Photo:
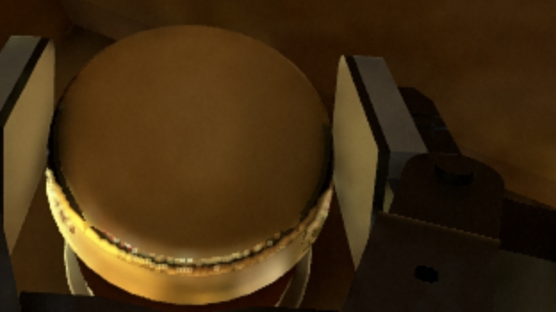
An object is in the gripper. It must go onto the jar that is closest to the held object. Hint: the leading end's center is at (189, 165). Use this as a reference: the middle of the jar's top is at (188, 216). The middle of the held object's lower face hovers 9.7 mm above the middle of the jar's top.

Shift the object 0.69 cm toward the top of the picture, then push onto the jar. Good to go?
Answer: Not yet. That move goes the wrong way. Tilt the object's top 15° toward the bottom of the picture, pivoting on its leading end. Shift the object 0.69 cm toward the bottom of the picture. Then guide it straight on.
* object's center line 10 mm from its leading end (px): (191, 134)
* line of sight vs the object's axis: 31°
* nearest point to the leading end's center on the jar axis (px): (188, 203)
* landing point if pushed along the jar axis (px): (189, 179)
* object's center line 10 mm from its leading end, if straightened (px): (190, 148)
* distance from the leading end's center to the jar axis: 0.69 cm
